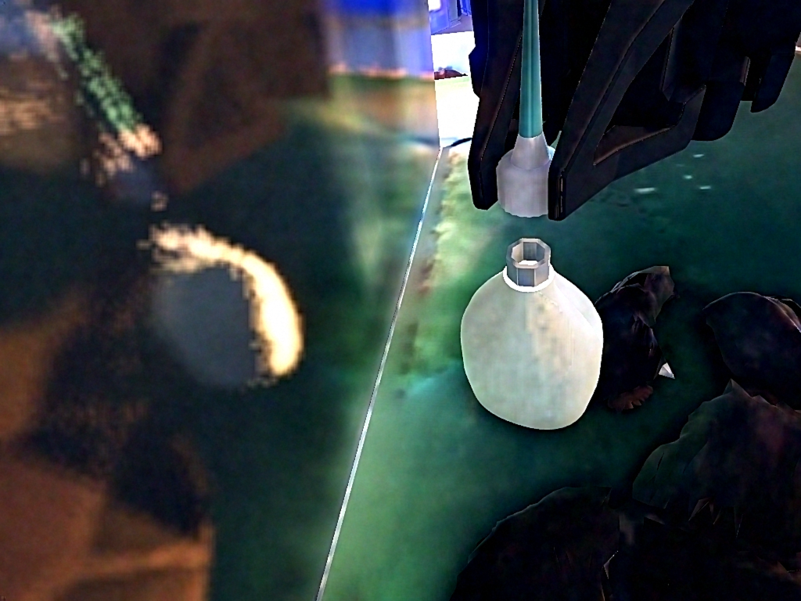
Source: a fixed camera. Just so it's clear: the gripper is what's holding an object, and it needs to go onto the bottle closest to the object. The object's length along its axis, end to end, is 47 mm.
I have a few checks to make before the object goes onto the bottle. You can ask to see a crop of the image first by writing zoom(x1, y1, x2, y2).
zoom(400, 0, 690, 290)
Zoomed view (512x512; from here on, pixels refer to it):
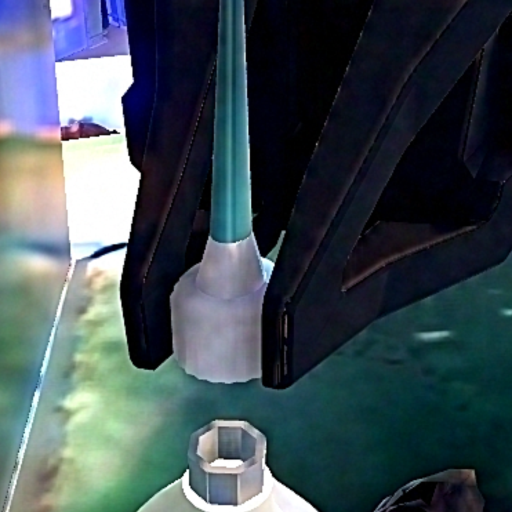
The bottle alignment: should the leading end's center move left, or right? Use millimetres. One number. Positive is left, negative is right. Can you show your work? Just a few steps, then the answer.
Leading end at (230, 347), bottle at (226, 446)
Gap along the axis ≈ 17.4 mm
Pushed straight on, it lands at (230, 434)
Its miss has a component of 4.4 px right
Scale that way ≈ 6.54 px/mm
Offset = 4.4 / 6.54 = 0.7 mm
=> +0.7
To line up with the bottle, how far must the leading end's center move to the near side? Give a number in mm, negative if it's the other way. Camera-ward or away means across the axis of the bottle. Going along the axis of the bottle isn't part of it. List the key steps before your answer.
Leading end at (230, 347), bottle at (226, 446)
Gap along the axis ≈ 17.4 mm
Pushed straight on, it lands at (230, 434)
Its miss has a component of 11.6 px to the far side
Scale that way ≈ 4.48 px/mm
Offset = 11.6 / 4.48 = 2.6 mm
=> +2.6
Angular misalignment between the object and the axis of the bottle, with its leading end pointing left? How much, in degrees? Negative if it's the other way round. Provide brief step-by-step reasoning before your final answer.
Leading end at (230, 347)
30 mm back along its center line: (231, 143)
If it were straight, that would be at (229, 143)
The difference has a component of 2.0 px right
At about 8.94 px/mm, that's 2.0 / 8.94 = 0.2 mm
Its top leans asin(0.2 / 30) = 0° that way
=> 0
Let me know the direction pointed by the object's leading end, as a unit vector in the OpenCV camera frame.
[0.20, 0.63, 0.75]
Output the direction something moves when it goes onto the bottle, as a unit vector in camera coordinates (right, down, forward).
[0.21, 0.63, 0.75]
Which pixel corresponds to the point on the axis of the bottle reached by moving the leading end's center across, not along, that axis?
(225, 359)
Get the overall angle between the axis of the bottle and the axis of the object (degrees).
0
